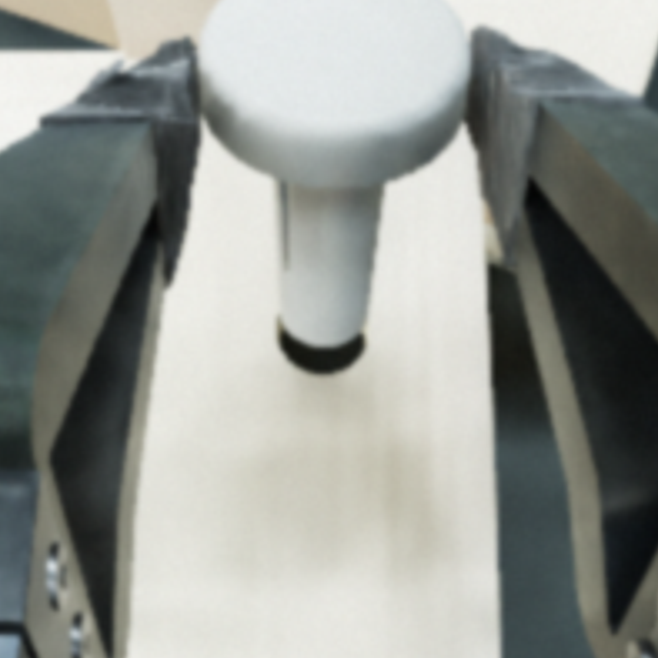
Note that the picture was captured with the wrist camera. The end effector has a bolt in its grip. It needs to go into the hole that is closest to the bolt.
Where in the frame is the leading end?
(323, 312)

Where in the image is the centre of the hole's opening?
(322, 329)

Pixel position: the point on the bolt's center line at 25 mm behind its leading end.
(328, 204)

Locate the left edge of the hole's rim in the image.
(275, 328)

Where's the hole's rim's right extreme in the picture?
(369, 330)

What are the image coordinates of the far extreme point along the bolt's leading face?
(324, 278)

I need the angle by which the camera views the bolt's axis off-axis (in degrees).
37.3 degrees

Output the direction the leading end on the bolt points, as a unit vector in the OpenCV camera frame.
[-0.04, 0.72, 0.69]

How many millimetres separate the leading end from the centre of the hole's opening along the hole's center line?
23.5 mm

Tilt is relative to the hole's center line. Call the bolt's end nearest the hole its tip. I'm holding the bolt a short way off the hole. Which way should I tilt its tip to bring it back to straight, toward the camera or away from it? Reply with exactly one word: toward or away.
away

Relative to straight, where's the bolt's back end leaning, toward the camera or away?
It's leaning away from the camera.

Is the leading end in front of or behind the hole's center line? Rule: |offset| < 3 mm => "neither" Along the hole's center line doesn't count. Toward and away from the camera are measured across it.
In front

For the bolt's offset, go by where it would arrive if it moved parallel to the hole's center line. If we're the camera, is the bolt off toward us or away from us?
toward us
